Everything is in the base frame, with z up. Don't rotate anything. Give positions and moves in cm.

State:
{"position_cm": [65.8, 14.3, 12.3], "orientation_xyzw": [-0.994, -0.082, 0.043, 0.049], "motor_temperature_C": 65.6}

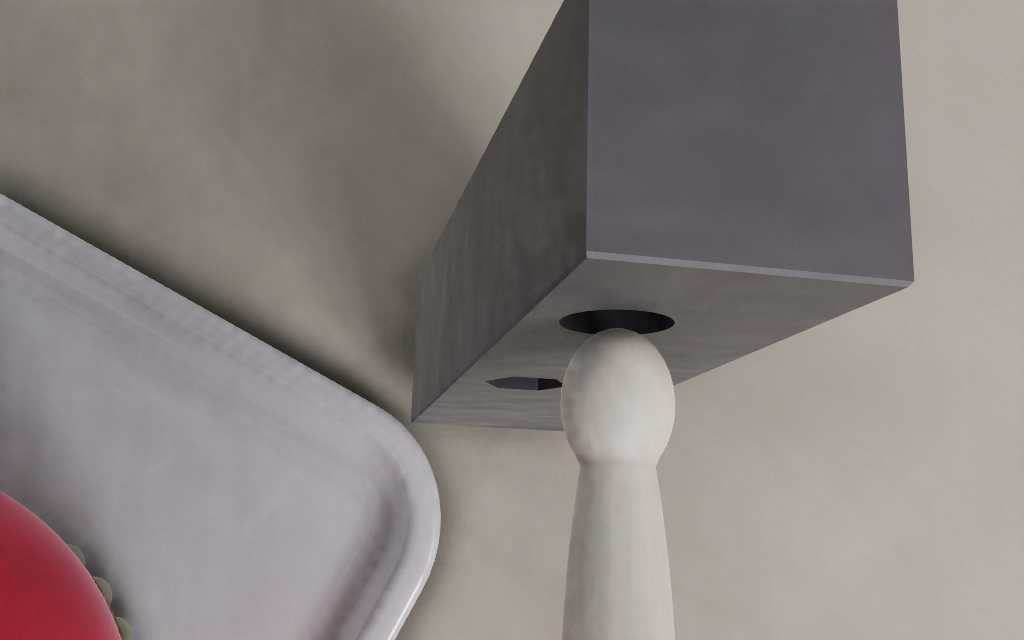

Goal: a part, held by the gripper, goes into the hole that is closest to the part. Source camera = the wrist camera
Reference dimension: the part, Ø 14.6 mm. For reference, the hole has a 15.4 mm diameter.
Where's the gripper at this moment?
[65.8, 14.3, 12.3]
